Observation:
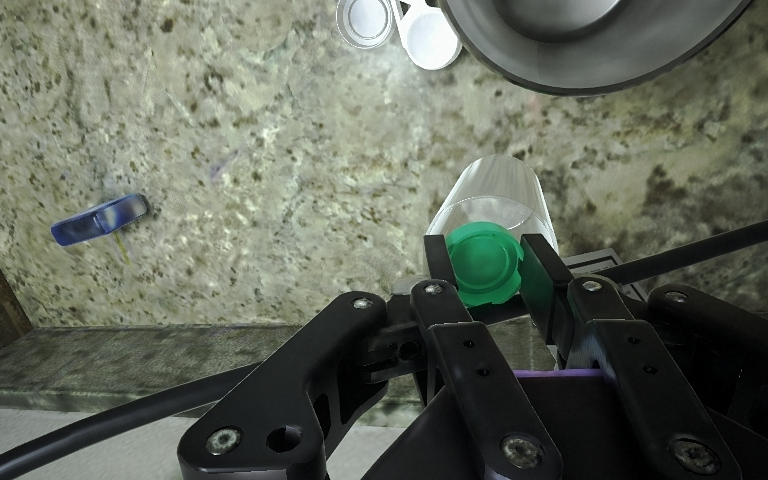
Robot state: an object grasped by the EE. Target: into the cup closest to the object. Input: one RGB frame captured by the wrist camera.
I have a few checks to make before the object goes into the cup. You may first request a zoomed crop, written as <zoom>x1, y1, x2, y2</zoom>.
<zoom>370, 120, 650, 400</zoom>
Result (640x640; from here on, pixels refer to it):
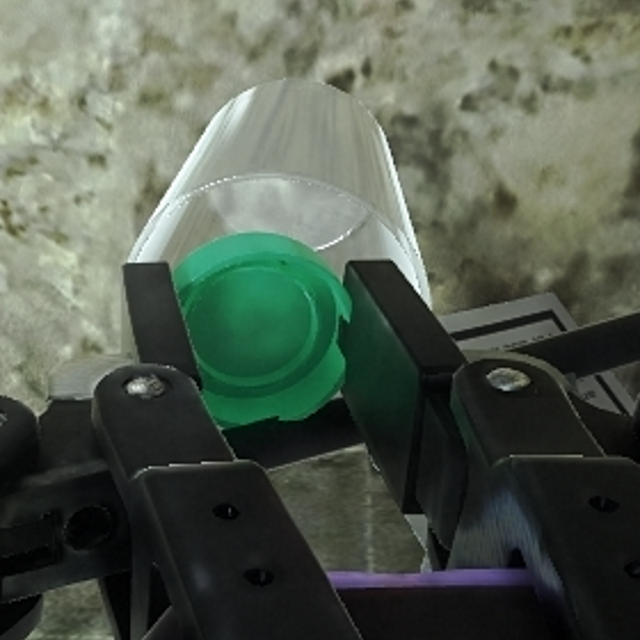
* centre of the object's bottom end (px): (248, 318)
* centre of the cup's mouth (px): (269, 315)
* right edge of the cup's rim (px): (420, 341)
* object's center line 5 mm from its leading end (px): (253, 332)
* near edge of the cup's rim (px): (293, 181)
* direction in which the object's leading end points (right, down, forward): [0.01, -0.38, 0.92]
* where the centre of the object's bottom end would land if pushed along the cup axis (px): (256, 275)
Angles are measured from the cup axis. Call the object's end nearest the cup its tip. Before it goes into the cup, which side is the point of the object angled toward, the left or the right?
It's angled toward the left.
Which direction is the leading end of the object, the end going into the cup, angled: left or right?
left
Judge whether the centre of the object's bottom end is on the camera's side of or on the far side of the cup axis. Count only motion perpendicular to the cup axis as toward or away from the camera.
camera's side
